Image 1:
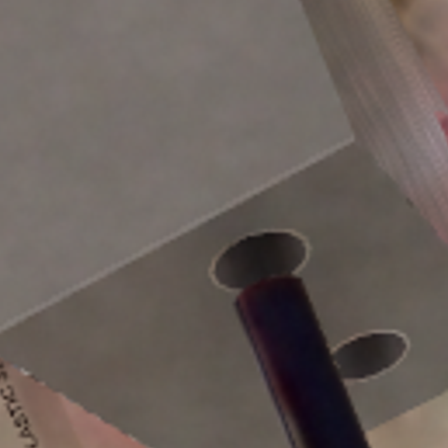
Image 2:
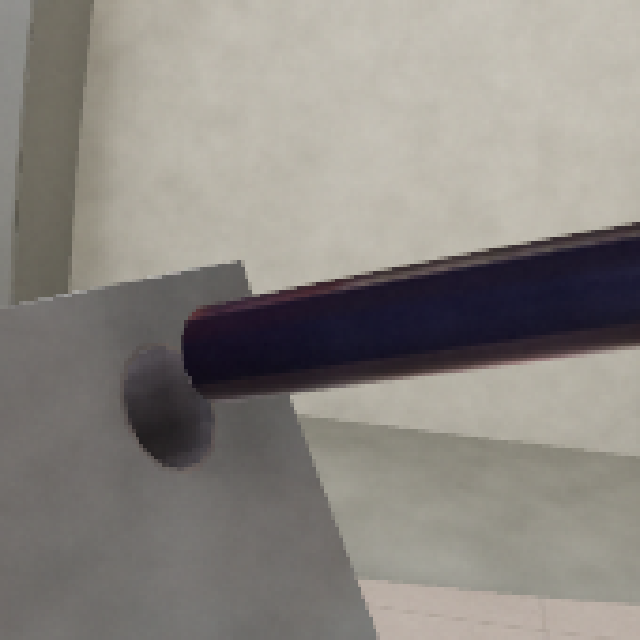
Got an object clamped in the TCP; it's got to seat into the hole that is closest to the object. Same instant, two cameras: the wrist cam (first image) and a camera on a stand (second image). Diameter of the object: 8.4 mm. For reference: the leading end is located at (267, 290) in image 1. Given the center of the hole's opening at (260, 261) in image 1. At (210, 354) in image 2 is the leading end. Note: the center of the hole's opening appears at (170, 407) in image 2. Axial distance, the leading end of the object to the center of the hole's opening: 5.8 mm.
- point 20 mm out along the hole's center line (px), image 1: (314, 407)
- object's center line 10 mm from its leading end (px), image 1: (298, 369)
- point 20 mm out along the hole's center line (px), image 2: (357, 342)
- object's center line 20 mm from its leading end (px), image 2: (420, 319)
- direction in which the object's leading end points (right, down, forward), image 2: [-0.86, 0.11, 0.50]
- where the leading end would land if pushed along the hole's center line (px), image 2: (162, 373)
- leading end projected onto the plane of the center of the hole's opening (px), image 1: (251, 248)

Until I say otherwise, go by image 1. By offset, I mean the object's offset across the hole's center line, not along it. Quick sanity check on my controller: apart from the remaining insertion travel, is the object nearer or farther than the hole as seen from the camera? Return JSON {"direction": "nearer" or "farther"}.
{"direction": "nearer"}

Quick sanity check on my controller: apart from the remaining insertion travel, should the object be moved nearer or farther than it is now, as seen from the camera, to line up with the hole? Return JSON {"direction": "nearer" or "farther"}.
{"direction": "farther"}

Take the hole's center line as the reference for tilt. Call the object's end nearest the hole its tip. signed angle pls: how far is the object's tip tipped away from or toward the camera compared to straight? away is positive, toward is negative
-9°

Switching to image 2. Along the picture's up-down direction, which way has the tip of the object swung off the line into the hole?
Upward

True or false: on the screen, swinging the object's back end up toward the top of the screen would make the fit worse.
False
